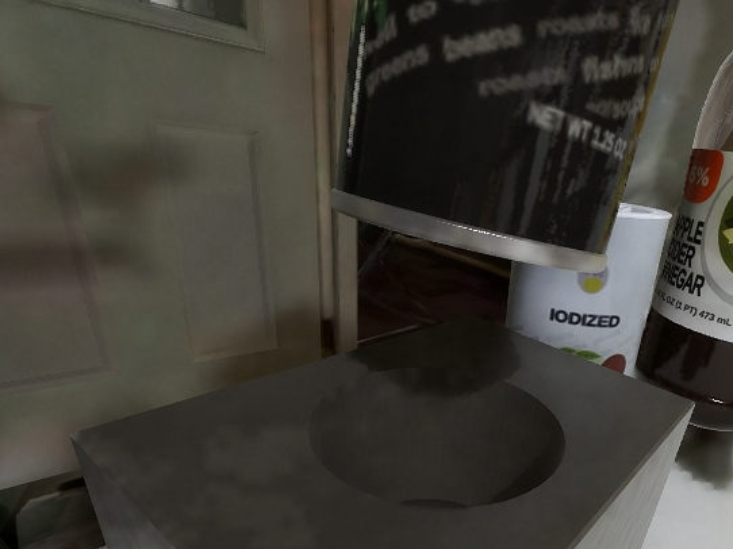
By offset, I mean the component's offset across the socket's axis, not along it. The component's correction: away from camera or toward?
Toward the camera.
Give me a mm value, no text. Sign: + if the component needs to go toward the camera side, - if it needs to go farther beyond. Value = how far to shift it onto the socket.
2.8
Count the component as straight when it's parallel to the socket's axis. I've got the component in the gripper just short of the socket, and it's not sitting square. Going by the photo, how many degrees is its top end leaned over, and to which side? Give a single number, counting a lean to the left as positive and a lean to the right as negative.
-5°
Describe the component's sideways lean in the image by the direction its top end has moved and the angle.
Right, 5°
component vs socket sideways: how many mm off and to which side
1.8 mm, right
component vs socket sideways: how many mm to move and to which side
1.8 mm, left
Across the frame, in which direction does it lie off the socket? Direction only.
right
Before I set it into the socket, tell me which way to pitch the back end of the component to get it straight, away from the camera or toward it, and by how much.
Toward the camera by 7°
